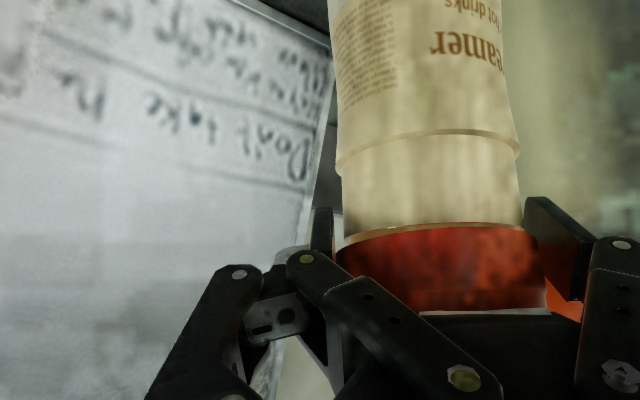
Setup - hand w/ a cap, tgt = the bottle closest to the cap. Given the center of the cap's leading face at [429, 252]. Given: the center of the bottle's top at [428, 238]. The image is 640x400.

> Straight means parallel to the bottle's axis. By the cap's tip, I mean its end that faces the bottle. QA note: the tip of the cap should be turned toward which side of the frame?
Right

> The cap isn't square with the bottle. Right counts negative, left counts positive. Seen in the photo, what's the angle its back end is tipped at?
-1.7°

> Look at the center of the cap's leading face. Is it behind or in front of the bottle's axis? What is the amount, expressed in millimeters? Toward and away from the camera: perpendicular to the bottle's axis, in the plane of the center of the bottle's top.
Can't tell exactly from this view: probably between 11 mm in front and 2 mm behind. A closer look or another angle would help.

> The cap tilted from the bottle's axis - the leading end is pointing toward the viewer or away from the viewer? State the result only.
Away

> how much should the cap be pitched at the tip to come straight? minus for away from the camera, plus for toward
+5.1°

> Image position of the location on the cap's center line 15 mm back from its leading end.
[434, 291]

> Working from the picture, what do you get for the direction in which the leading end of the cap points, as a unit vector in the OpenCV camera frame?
[-0.03, -0.94, 0.33]

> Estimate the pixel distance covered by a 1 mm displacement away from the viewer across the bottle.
0.3

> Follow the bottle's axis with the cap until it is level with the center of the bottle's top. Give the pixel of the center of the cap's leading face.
[428, 237]

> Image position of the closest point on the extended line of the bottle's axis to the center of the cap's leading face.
[429, 253]
